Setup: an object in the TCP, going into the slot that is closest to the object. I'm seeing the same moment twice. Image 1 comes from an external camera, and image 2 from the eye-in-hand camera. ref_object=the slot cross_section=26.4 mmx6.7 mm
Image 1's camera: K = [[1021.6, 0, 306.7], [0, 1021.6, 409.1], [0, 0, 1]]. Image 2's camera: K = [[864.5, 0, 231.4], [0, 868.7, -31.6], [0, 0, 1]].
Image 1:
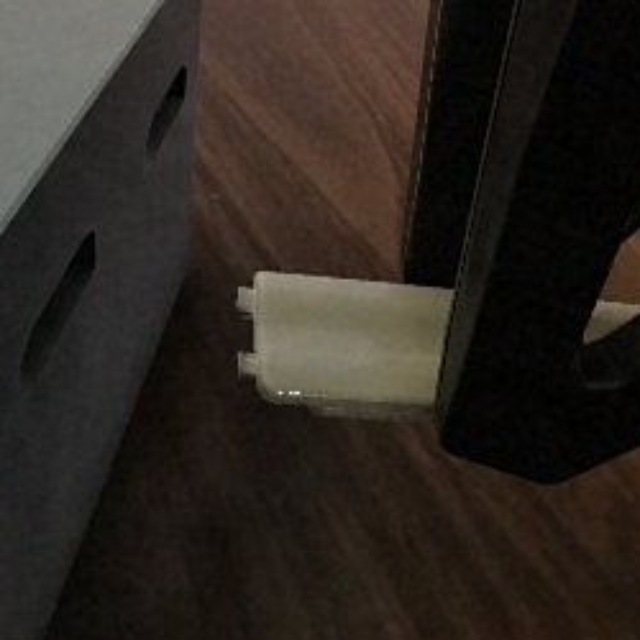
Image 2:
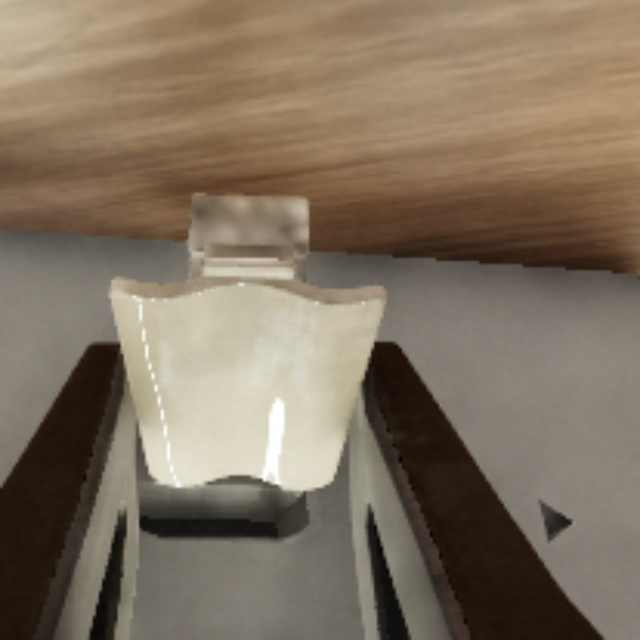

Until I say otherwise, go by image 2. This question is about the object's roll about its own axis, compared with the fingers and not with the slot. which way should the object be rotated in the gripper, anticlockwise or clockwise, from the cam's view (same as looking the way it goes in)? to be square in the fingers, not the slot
anticlockwise
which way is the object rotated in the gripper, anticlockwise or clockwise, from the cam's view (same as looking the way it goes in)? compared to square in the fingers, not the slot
clockwise
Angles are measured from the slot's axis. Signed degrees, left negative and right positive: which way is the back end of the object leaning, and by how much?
-9.4°
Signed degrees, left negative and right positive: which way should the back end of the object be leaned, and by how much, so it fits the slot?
+9.4°
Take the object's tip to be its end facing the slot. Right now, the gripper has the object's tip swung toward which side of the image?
Right
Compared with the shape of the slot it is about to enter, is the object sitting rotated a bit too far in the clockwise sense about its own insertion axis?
Yes
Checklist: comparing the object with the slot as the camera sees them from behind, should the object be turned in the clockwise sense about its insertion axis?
No
